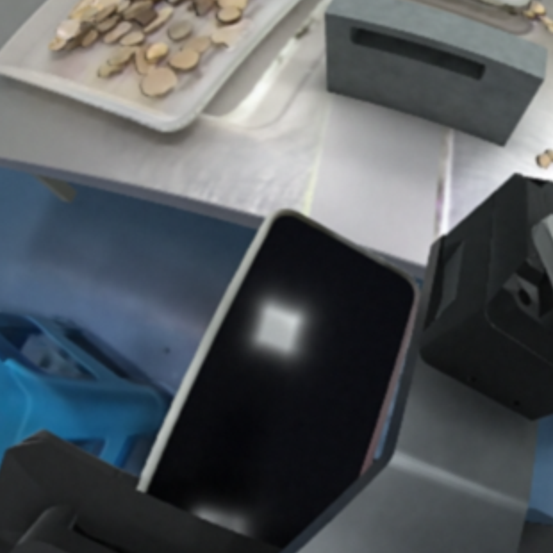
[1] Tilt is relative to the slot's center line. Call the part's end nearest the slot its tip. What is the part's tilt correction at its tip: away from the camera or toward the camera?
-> The tip needs 14.7° toward the camera.
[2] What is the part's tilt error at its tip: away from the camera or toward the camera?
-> The tip is off by 14.7° away from the camera.
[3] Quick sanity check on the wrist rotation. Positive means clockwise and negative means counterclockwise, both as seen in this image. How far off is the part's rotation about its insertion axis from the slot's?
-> 18.9°
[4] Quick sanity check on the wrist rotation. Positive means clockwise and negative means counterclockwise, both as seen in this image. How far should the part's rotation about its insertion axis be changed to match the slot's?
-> -18.9°
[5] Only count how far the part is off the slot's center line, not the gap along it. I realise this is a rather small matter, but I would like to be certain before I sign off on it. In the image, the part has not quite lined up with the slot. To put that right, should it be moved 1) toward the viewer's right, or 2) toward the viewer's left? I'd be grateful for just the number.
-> 2
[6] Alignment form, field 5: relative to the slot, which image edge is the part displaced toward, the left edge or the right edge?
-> Right edge
